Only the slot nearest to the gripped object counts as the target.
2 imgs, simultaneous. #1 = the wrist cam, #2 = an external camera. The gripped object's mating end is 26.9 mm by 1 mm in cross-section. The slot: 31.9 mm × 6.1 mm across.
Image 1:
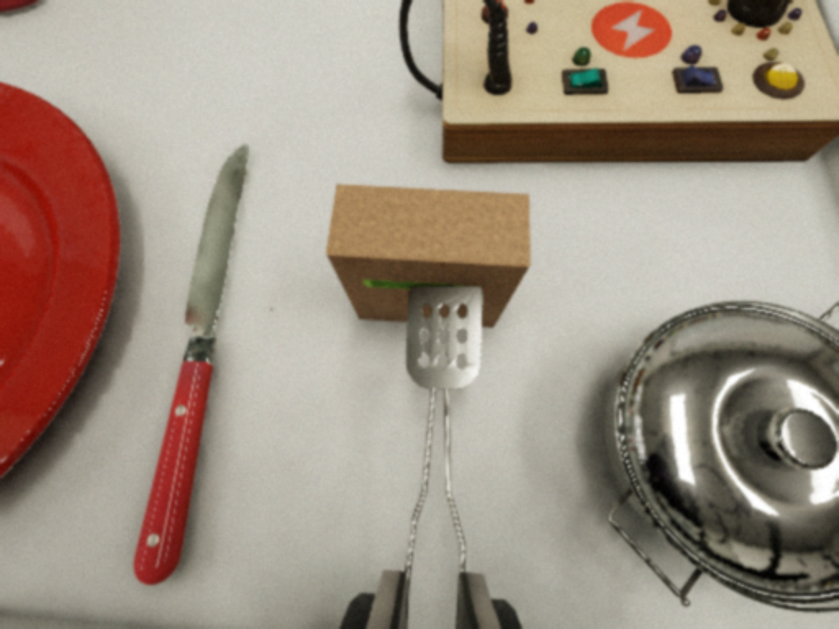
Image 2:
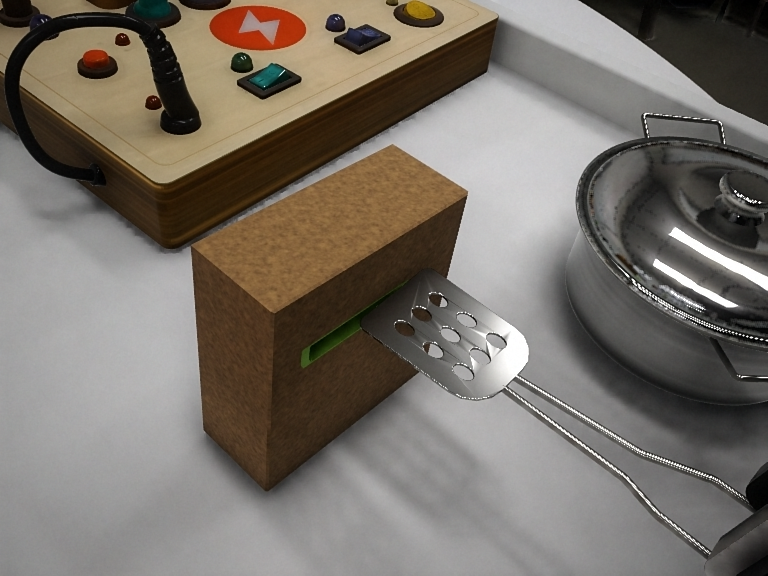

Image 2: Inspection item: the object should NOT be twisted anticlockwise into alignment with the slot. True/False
True

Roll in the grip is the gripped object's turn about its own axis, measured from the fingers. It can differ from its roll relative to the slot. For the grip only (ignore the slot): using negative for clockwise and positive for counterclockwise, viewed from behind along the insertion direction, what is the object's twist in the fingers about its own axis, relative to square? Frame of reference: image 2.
6°

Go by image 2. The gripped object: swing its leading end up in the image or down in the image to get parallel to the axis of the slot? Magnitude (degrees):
Up, 1°

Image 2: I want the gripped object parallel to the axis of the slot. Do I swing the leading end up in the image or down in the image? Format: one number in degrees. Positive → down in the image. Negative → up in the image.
-1

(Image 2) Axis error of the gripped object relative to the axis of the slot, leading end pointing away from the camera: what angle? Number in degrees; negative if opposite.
0

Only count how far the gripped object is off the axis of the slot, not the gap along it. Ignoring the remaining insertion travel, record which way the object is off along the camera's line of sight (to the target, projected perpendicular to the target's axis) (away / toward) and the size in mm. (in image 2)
Away, 5 mm

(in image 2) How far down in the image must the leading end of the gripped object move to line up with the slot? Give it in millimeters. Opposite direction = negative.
11

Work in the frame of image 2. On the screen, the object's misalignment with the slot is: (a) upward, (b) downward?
(a) upward

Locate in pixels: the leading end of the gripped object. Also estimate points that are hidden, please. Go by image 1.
(445, 286)

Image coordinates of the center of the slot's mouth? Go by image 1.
(413, 285)

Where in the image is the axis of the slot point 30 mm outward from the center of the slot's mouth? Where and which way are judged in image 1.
(407, 366)

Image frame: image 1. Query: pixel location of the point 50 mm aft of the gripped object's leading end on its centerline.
(439, 429)

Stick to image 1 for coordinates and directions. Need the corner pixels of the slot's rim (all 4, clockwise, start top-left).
(369, 280), (457, 285), (455, 291), (371, 286)

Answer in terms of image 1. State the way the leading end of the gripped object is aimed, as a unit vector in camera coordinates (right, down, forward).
[0.06, -0.94, 0.32]

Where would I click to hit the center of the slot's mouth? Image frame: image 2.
(357, 322)

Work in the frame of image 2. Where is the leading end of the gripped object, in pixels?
(392, 293)

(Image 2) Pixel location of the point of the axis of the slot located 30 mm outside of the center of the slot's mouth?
(451, 396)

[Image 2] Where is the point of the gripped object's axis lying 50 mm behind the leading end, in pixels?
(559, 413)

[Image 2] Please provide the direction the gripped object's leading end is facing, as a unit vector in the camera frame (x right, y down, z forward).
[-0.73, -0.53, 0.43]

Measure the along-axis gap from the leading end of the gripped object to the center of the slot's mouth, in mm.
0 mm

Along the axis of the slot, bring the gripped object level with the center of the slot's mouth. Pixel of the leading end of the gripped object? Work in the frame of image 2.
(391, 292)

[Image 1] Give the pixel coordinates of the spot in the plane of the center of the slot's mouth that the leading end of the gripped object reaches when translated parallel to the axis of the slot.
(445, 285)

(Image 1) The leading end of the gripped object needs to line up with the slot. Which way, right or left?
Left

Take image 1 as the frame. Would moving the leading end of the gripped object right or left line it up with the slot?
Left
